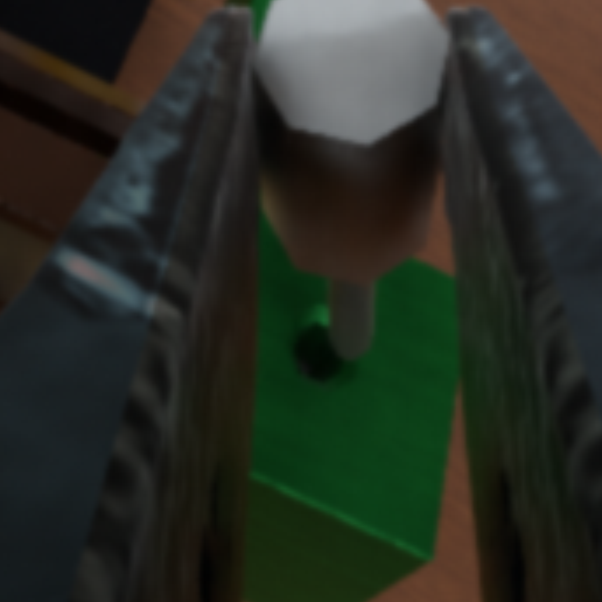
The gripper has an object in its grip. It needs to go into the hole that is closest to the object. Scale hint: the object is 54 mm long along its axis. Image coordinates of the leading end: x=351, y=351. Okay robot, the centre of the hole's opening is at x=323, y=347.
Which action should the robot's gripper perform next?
Swing the object's back end 16° toward the bottom of the picture and 19° away from the viewer, pivoting on its leading end. Move the object 2.1 mm toward the top of the picture and 1.9 mm away from the viewer. Then push it straight in.

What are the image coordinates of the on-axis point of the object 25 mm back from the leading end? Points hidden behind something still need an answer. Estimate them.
x=351, y=235

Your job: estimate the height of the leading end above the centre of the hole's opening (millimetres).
6.6

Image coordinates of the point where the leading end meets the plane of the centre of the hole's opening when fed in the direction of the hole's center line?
x=324, y=376
